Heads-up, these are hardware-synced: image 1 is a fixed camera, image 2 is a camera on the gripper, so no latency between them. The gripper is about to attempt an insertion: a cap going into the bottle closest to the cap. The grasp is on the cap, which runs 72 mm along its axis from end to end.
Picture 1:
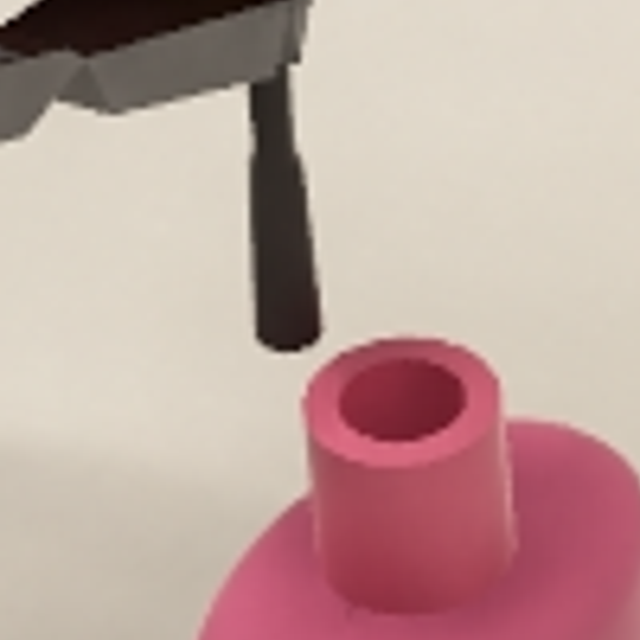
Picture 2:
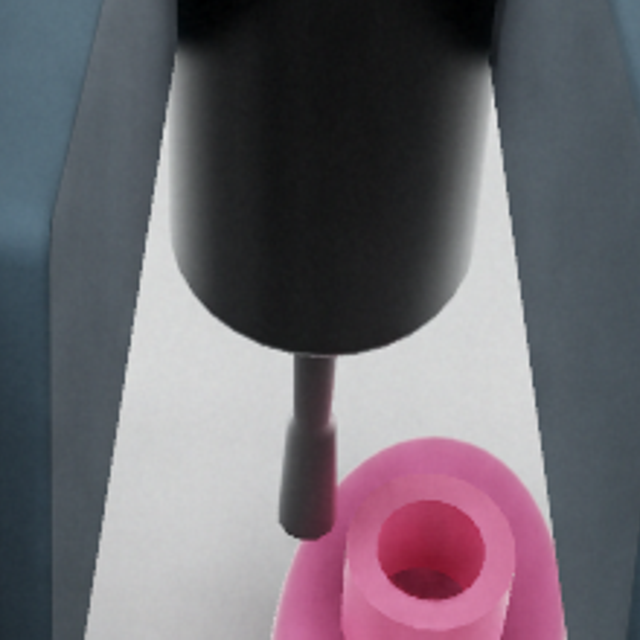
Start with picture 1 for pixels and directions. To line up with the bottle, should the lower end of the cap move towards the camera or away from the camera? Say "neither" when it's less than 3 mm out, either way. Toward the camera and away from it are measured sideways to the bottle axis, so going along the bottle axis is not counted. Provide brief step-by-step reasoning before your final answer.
Picture 1: leading end at (289, 330), bottle at (401, 400)
Picture 2: leading end at (306, 513), bottle at (430, 549)
Let g be the gap along the axis, d the offset away from picture 1's camera, and s the offset to the right in picture 1
s ≈ -5.9 mm
In picture 1 it looks 4.5 mm out along the axis: 0.77 g + 0.64 d = 4.5
In picture 2 it looks -8.4 mm across the axis (right is positive): -0.66 d + 0.75 s = -8.4
Solving: g = 0.8 mm, d = 6.0 mm
=> Towards

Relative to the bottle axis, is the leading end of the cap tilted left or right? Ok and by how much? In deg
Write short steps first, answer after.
Leading end at (289, 330)
10 mm back along its center line: (277, 190)
If it were straight, that would be at (274, 192)
The difference has a component of 3.0 px right
At about 18.04 px/mm, that's 3.0 / 18.04 = 0.2 mm
Its top leans asin(0.2 / 10) = 1° that way, so its leading end points left
=> Left, 1°

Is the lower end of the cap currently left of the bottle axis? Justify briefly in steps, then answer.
Leading end at (289, 330), bottle at (401, 400)
Gap along the axis ≈ 0.8 mm
Pushed straight in, it lands at (290, 342)
Its miss has a component of 105.3 px left
Scale that way ≈ 17.94 px/mm
Offset = 105.3 / 17.94 = 5.9 mm
=> Yes

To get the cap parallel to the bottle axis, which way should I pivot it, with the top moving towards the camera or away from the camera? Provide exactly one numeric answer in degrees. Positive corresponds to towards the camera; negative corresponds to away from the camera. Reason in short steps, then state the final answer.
If it were straight, the cap would be seen about 50° from end-on
It's seen about 51° from end-on
Its top leans 51 - 50 = 1° away from the camera, so its leading end points towards the camera
=> 1
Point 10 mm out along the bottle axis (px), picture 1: (388, 262)
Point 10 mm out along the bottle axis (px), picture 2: (440, 479)
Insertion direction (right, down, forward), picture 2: [0.01, 0.62, 0.78]
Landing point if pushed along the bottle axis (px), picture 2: (306, 519)

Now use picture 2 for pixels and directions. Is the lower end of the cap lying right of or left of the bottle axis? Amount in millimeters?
Left, 8.3 mm

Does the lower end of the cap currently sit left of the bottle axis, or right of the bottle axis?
Left

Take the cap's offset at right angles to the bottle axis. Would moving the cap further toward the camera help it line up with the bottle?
Yes

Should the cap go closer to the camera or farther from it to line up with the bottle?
Closer
